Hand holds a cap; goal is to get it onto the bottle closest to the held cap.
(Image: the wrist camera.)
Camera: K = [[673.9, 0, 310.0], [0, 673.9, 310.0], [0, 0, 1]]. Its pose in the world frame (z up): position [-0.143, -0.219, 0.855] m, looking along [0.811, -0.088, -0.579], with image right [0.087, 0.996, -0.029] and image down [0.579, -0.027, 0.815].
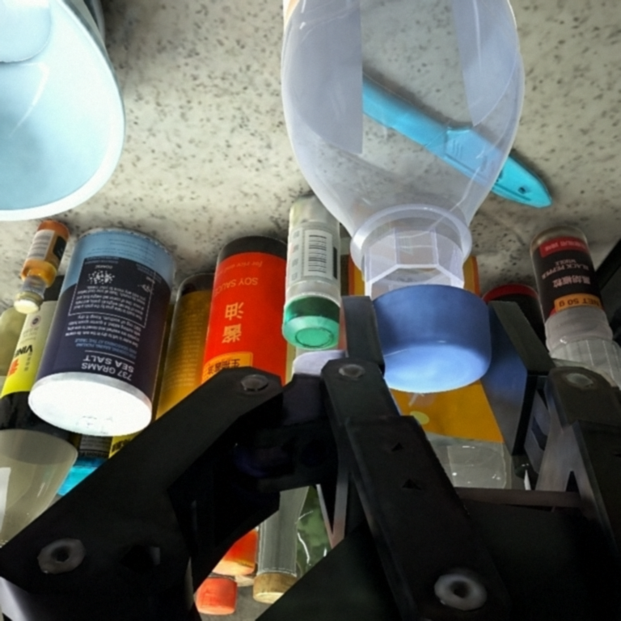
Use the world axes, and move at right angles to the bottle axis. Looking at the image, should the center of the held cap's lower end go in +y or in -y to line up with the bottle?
-y

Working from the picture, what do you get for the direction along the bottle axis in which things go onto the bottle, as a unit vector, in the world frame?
[0.00, 0.00, -1.00]

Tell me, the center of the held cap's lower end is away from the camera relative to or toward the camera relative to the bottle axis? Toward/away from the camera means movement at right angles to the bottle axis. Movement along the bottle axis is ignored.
Away

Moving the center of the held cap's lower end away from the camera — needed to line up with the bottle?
No

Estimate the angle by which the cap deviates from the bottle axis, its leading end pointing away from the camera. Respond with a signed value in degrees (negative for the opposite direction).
-5

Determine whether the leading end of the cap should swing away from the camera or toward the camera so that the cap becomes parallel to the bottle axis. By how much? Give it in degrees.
Away, 5 degrees

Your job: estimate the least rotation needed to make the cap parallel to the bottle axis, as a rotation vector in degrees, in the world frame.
[0, -6, 0]

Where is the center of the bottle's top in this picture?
(413, 294)

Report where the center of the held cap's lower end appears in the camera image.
(424, 316)

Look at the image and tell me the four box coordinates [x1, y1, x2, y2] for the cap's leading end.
[362, 283, 488, 344]

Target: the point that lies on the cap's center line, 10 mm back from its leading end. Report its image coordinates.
(426, 351)

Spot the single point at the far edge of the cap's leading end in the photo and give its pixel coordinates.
(426, 344)

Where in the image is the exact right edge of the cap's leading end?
(488, 312)

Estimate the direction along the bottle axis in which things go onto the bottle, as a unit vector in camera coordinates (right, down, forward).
[0.03, -0.81, 0.58]

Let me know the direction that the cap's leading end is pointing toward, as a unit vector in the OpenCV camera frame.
[0.03, -0.87, 0.50]

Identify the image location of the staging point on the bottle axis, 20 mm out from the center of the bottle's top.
(418, 360)

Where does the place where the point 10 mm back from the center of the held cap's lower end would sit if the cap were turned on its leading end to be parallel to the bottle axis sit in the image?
(427, 349)

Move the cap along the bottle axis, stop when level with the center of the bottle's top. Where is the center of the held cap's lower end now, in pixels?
(423, 298)

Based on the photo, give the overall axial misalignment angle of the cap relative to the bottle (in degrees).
6 degrees
